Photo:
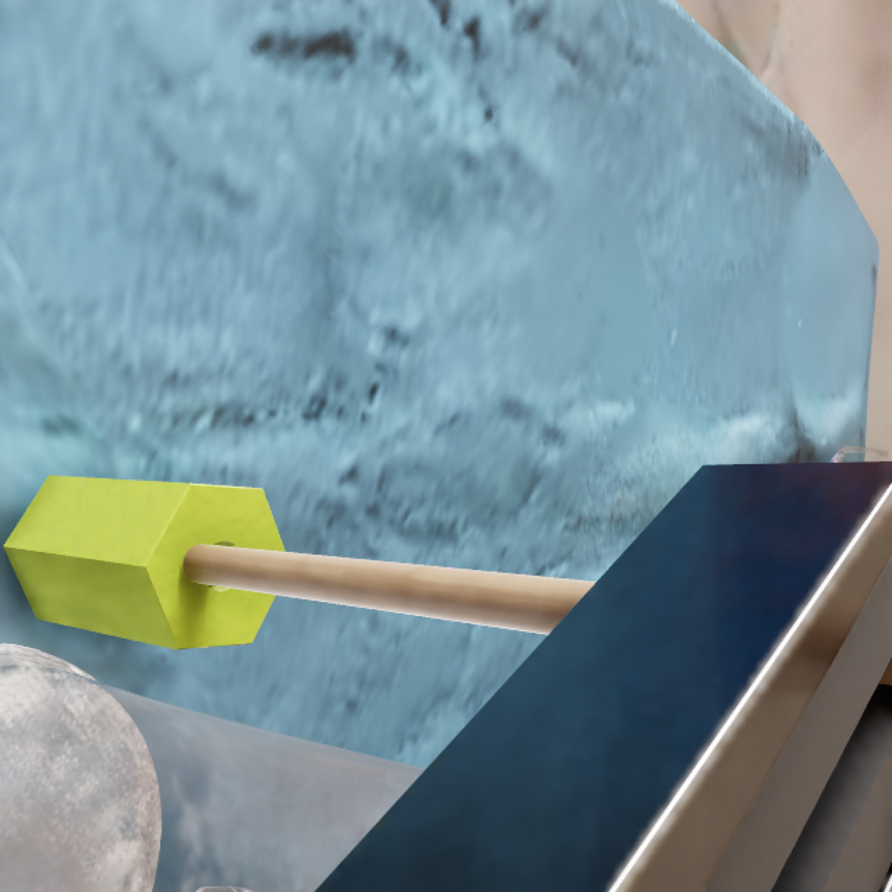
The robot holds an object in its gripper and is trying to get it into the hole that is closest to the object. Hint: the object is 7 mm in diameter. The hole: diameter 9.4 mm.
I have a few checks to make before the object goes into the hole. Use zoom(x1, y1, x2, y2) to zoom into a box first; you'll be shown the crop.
zoom(80, 430, 300, 650)
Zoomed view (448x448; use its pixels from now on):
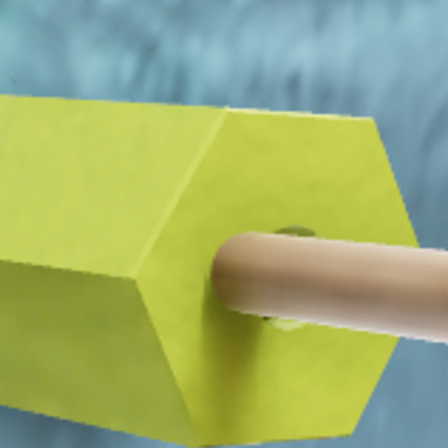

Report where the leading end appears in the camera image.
[242, 271]

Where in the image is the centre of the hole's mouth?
[291, 277]

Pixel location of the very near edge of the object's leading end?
[207, 267]

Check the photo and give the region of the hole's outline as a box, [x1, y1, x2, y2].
[249, 224, 332, 330]

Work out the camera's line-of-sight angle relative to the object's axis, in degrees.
29

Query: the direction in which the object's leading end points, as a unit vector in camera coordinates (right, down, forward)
[-0.67, 0.02, 0.74]

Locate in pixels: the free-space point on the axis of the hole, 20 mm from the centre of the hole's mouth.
[444, 297]

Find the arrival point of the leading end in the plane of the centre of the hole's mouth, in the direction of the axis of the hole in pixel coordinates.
[237, 271]

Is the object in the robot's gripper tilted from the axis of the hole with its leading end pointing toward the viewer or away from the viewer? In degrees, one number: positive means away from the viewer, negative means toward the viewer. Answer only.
9

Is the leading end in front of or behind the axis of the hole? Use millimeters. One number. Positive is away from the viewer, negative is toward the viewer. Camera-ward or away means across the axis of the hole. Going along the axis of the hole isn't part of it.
-6.1
